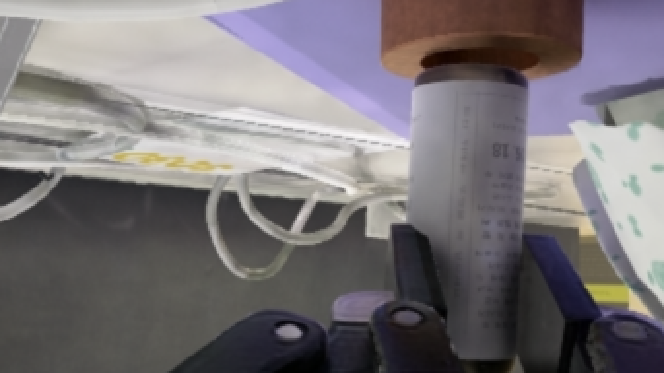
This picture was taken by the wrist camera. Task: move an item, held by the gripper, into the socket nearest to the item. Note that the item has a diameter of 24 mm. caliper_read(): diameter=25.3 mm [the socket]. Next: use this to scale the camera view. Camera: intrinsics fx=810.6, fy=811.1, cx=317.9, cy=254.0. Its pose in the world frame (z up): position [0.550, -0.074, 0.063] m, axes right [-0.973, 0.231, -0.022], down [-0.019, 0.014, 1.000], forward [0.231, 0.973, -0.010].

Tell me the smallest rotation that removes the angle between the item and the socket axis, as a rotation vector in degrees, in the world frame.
[0, -2, 0]

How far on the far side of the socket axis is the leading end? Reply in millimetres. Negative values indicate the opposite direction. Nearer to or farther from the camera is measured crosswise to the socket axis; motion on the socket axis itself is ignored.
-7

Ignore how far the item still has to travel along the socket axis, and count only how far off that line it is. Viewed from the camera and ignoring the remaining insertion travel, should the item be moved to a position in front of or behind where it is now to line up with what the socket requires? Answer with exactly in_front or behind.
behind

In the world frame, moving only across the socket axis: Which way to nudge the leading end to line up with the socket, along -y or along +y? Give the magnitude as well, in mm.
7 mm +y

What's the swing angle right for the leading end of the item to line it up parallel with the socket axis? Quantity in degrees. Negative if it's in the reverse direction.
-2

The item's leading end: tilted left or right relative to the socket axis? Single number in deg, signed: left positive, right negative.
-2

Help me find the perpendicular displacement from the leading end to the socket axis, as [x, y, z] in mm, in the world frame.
[-1.2, 6.6, 0.0]

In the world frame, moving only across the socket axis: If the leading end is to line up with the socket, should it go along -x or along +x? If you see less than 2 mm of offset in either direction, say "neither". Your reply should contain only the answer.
neither

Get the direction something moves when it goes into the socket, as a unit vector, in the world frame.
[0.00, 0.00, -1.00]
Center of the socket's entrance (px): (479, 62)
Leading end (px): (471, 75)
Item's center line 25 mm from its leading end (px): (465, 195)
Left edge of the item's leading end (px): (414, 74)
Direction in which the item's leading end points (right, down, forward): [0.05, -1.00, 0.01]
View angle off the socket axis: 76 degrees
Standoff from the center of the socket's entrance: 4 mm
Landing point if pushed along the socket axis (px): (471, 55)
